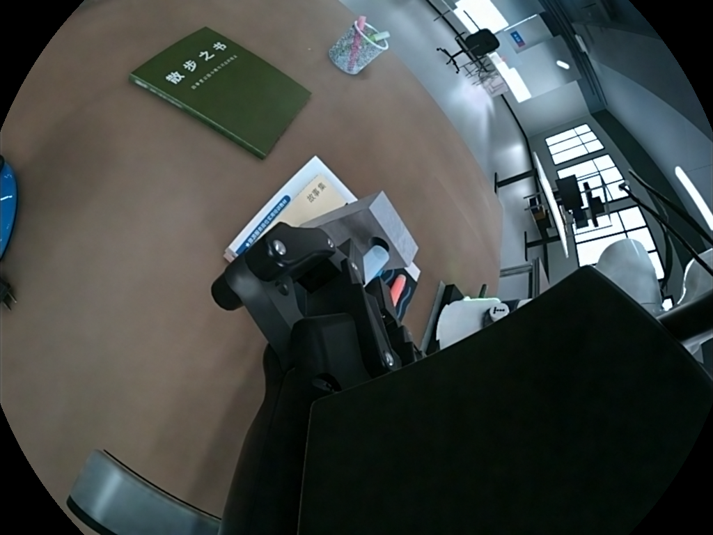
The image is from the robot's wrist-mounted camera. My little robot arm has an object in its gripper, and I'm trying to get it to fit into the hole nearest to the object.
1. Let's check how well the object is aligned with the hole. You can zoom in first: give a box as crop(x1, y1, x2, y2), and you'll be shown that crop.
crop(330, 200, 430, 300)
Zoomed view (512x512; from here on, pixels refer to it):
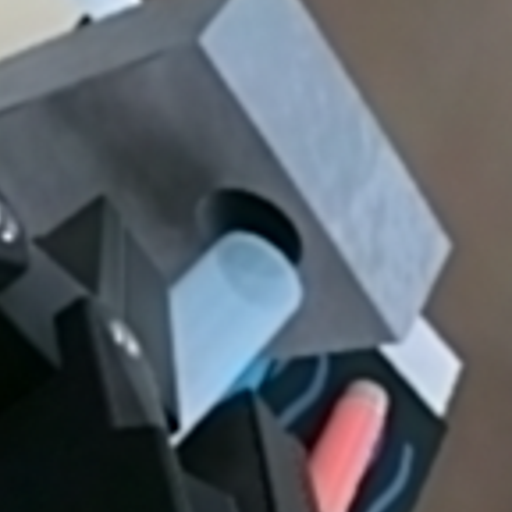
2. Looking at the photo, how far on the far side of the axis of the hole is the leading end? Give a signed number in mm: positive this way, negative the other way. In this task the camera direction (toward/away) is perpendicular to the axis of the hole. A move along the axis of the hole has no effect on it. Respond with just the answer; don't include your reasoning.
4.6
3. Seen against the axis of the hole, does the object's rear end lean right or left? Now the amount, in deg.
left, 9°
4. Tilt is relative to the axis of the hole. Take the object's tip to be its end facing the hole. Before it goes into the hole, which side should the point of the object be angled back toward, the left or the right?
It should be angled back toward the left.
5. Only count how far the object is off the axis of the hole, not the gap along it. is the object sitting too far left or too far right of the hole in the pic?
too far right
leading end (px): (257, 274)
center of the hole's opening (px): (249, 233)
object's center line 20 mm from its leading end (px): (179, 357)
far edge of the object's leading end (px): (242, 299)
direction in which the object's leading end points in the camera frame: [0.61, -0.62, 0.50]
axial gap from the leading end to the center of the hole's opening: 2.0 mm
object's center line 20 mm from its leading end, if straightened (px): (200, 368)
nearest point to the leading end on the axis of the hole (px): (243, 242)
